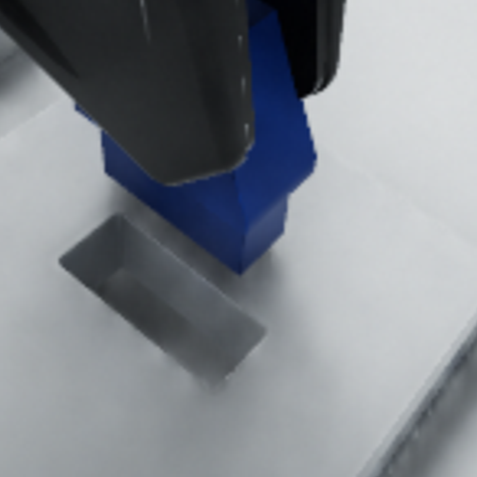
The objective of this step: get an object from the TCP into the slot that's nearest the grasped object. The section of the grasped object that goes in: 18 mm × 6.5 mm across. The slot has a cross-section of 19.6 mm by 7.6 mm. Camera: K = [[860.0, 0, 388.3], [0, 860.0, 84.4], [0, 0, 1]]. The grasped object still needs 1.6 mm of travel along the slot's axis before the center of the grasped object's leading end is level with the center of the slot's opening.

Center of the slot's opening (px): [162, 295]
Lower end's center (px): [193, 202]
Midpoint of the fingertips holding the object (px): [256, 128]
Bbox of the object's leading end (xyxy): [103, 136, 284, 276]
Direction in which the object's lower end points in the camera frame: [-0.17, 0.69, 0.71]
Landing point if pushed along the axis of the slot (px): [193, 211]
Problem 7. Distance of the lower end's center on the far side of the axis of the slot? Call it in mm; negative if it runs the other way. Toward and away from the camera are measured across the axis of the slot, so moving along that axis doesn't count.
9
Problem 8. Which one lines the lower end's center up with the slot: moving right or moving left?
Left
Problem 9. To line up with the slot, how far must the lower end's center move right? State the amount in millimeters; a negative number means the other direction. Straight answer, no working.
-3
